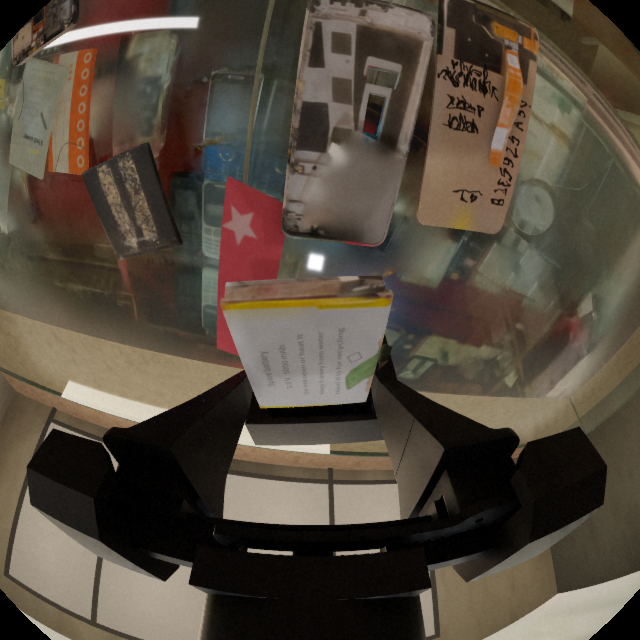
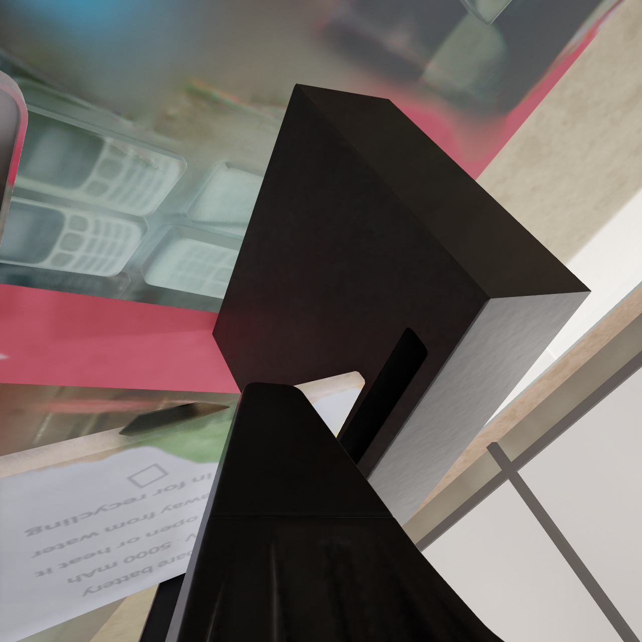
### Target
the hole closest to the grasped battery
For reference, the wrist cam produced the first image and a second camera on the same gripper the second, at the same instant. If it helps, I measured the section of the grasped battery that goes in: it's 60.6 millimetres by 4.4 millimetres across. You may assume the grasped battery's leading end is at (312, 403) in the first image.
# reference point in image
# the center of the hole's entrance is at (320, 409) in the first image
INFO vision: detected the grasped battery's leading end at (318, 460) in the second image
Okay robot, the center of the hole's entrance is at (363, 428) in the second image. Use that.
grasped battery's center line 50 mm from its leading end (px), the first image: (309, 352)
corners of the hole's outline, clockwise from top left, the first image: (268, 404), (372, 400), (374, 412), (267, 417)
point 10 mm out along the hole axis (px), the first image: (320, 401)
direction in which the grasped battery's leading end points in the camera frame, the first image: [0.01, 0.68, 0.74]
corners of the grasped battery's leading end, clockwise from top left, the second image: (357, 371), (368, 385), (287, 531), (279, 518)
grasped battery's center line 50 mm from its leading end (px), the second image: (115, 527)
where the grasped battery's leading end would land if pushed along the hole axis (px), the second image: (362, 449)
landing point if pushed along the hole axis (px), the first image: (313, 414)
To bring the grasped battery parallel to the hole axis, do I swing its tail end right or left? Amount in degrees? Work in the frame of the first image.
right, 0.4°
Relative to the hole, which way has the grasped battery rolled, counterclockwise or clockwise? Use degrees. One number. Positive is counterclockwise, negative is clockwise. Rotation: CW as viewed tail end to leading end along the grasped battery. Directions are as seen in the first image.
0.8
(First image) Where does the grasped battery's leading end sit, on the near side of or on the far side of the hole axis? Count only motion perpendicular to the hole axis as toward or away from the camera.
near side
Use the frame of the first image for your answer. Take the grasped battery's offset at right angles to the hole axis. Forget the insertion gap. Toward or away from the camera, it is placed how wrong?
Too much toward the camera
